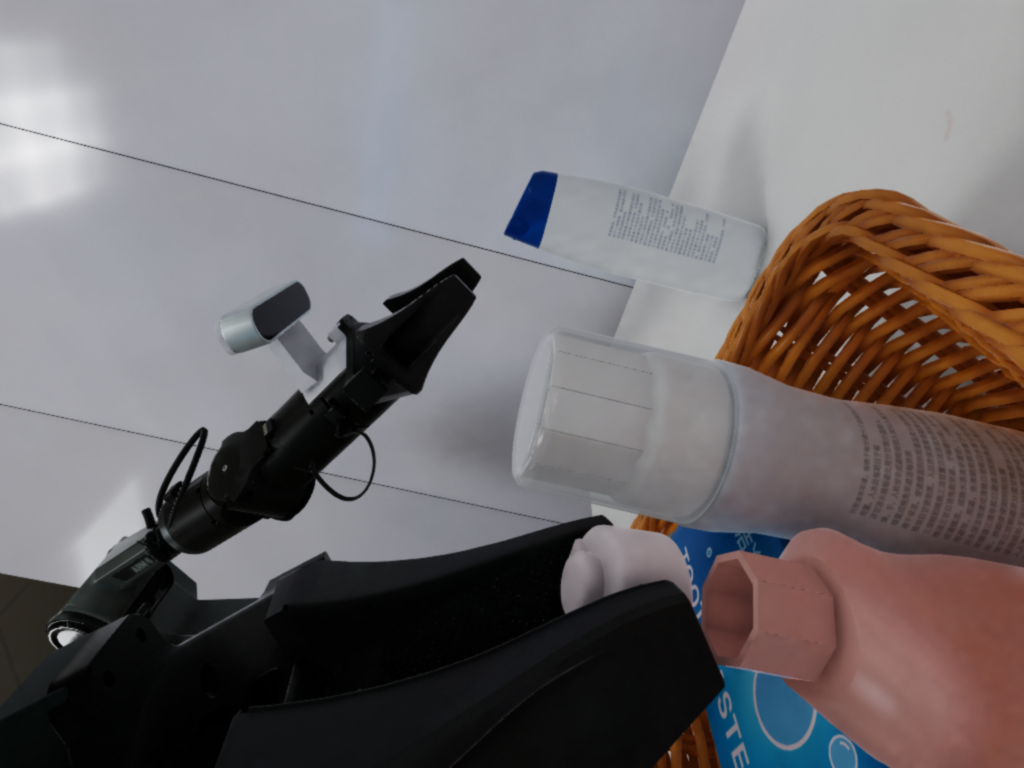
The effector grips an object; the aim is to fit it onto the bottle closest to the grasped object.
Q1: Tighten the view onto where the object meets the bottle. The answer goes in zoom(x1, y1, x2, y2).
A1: zoom(510, 478, 800, 768)
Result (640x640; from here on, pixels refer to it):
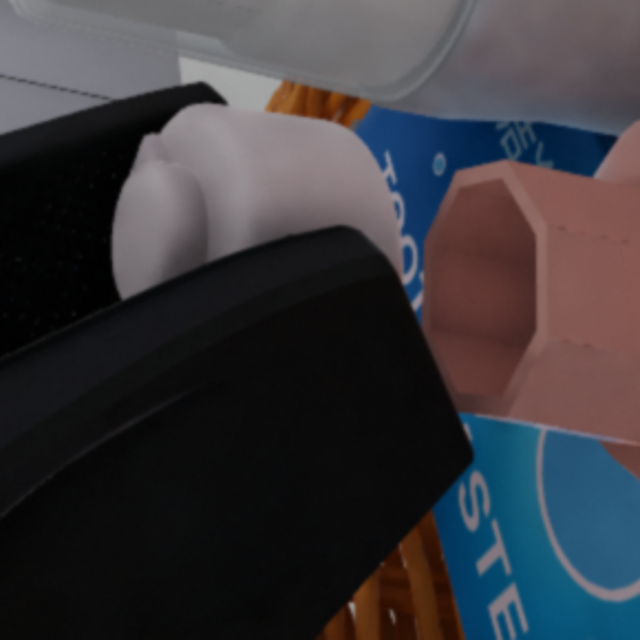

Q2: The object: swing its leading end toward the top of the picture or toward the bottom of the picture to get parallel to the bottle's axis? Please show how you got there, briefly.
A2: Leading end at (327, 266)
10 mm back along its center line: (227, 254)
If it were straight, that would be at (222, 245)
The difference has a component of 8.4 px toward the bottom of the picture
At about 11.86 px/mm, that's 8.4 / 11.86 = 0.7 mm
Its tail end leans asin(0.7 / 10) = 4° that way, so its leading end points toward the top of the picture
Answer: down

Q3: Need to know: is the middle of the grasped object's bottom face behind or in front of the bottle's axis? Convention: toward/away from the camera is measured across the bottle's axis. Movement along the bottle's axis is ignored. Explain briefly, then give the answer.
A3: Leading end at (327, 266), bottle at (479, 286)
Gap along the axis ≈ 6.6 mm
Pushed straight on, it lands at (396, 280)
Its miss has a component of 83.5 px away from the viewer
Scale that way ≈ 5.83 px/mm
Offset = 83.5 / 5.83 = 14.3 mm
Answer: behind

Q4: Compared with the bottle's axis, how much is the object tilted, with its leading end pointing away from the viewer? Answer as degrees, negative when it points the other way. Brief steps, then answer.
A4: If it were straight, the object would be seen about 67° from end-on
It's seen about 59° from end-on
Its tail end leans 67 - 59 = 8° toward the viewer, so its leading end points away from the viewer
Answer: 8

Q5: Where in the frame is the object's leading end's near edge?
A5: (410, 282)

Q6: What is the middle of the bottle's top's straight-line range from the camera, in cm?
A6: 11.4 cm

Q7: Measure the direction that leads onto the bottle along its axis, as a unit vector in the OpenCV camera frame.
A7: [0.97, 0.23, 0.10]

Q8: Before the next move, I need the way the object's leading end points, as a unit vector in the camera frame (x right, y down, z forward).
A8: [0.95, 0.19, 0.24]
